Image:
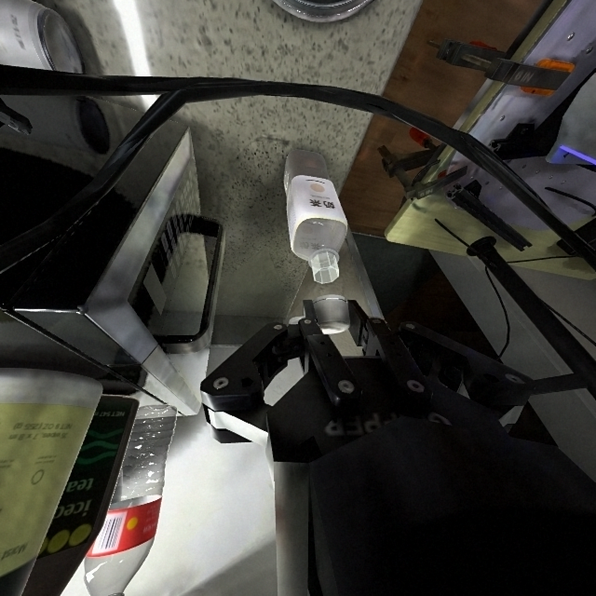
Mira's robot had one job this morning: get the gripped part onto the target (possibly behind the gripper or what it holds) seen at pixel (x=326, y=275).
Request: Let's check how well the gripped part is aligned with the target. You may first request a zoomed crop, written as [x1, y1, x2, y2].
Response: [270, 260, 380, 370]
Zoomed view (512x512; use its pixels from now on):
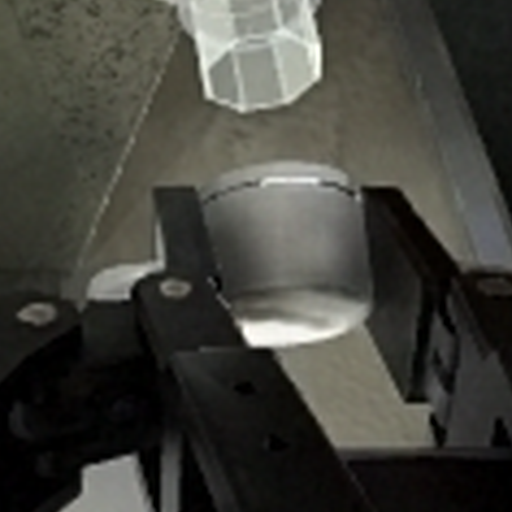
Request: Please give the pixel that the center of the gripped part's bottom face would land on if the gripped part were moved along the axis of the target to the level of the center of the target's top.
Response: x=241, y=48
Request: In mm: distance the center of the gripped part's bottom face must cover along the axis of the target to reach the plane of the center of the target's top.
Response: 36.4 mm
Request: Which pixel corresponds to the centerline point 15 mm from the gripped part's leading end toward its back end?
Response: x=280, y=279
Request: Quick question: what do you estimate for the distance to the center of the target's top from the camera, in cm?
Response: 20.1 cm
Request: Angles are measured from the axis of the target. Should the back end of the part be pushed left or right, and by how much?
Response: Right, 6°
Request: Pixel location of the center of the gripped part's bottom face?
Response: x=273, y=200
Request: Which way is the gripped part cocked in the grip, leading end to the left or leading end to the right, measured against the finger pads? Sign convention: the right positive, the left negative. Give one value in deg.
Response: 1
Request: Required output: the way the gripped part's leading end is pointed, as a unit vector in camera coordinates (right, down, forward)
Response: [-0.01, -0.90, 0.44]
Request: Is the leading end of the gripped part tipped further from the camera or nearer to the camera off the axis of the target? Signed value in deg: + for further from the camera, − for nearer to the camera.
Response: -6
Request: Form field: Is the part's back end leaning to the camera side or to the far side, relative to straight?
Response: The back end leans 6° to the far side.
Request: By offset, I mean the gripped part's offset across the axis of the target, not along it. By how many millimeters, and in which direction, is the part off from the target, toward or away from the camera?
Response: 9.2 mm toward the camera
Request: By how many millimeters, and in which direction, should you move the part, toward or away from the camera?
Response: 9.2 mm away from the camera
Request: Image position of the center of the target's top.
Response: x=262, y=73
